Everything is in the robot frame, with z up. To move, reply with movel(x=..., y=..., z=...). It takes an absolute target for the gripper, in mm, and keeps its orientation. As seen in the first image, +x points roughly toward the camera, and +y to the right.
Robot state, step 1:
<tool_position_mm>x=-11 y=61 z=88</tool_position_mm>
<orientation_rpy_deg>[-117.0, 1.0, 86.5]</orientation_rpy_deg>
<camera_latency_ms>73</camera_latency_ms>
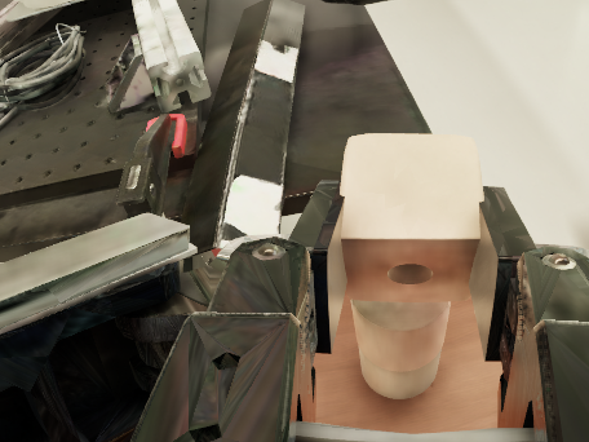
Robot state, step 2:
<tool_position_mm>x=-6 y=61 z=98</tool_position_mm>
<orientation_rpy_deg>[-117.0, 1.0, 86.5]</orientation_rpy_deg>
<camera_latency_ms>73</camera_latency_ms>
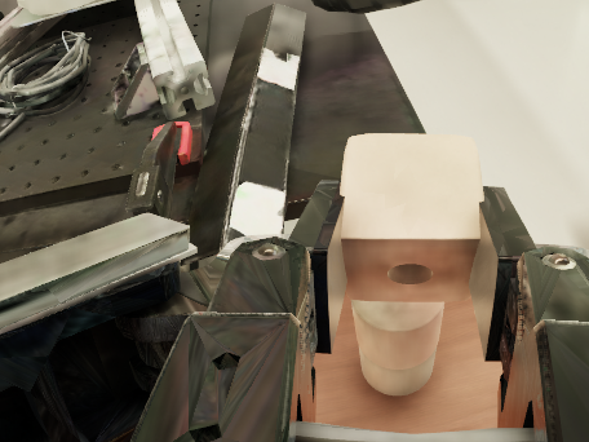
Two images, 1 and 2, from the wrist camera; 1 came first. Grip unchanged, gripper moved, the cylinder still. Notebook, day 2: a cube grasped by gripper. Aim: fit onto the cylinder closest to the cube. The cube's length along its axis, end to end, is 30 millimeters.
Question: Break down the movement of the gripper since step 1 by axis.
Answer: x=5 y=0 z=10
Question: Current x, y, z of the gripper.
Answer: x=-6 y=61 z=98
